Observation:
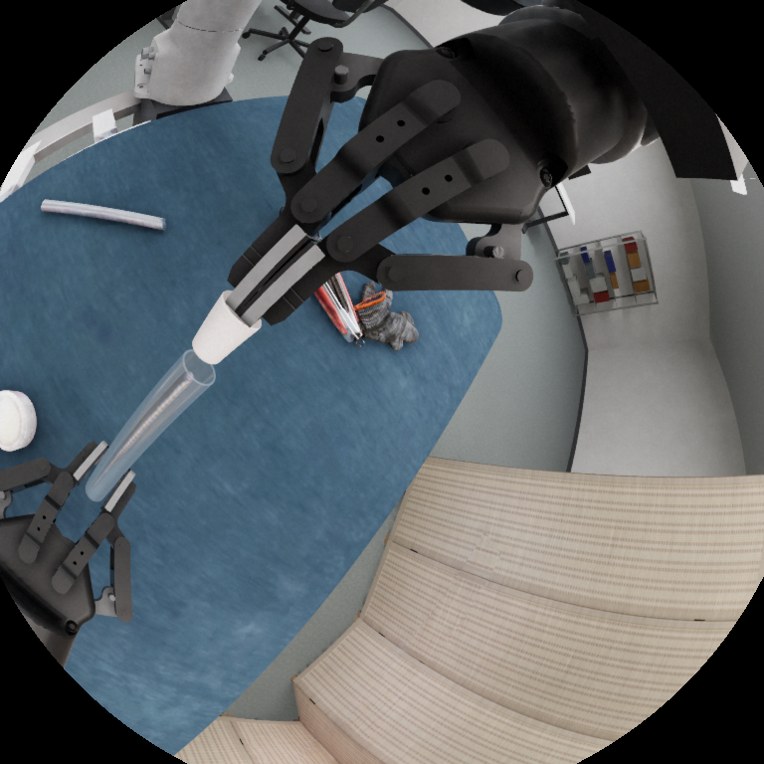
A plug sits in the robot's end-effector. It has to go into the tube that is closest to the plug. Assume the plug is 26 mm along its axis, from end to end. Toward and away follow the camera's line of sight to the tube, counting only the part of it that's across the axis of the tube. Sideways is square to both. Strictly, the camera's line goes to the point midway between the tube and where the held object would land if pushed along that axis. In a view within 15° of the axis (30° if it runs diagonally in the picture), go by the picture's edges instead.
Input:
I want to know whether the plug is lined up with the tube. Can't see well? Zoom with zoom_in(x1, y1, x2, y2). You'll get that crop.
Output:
zoom_in(130, 300, 260, 430)
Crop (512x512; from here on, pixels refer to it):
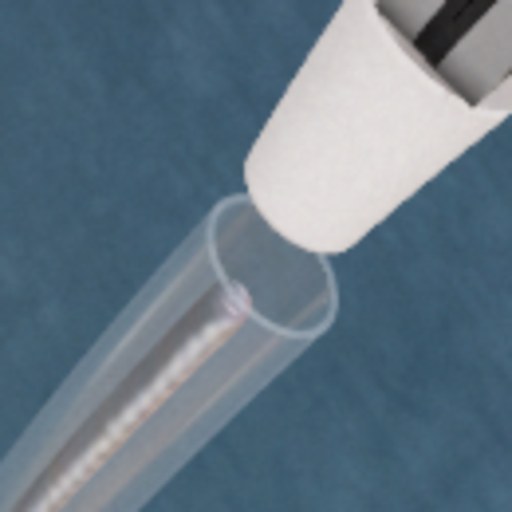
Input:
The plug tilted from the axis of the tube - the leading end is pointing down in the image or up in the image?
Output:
down
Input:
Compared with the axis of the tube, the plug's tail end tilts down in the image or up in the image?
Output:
up
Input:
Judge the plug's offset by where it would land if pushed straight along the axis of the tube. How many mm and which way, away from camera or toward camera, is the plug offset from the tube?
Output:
12 mm toward the camera.
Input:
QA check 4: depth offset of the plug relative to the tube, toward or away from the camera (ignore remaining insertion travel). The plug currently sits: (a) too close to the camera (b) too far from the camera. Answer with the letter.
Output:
a
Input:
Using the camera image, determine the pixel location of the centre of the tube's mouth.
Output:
(275, 262)
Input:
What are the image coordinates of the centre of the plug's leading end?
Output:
(298, 201)
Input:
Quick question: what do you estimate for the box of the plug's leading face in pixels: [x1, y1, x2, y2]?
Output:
[240, 147, 353, 258]
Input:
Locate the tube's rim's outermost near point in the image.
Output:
(243, 297)
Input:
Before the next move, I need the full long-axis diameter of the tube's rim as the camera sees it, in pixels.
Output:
146 px
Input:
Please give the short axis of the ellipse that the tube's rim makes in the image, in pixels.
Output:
89 px
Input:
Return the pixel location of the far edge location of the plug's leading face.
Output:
(325, 176)
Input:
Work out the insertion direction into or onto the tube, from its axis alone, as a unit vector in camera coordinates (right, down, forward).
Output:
[-0.83, 0.53, 0.18]
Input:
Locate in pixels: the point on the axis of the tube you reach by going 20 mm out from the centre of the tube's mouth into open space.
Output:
(375, 166)
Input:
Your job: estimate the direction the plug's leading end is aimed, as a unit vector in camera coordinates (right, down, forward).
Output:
[-0.78, 0.59, 0.20]
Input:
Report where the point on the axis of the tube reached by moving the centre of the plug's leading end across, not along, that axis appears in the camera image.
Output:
(358, 182)
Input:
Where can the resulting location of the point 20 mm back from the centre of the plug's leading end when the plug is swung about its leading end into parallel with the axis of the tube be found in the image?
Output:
(418, 87)
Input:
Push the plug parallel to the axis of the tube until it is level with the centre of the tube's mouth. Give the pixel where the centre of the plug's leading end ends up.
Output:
(214, 288)
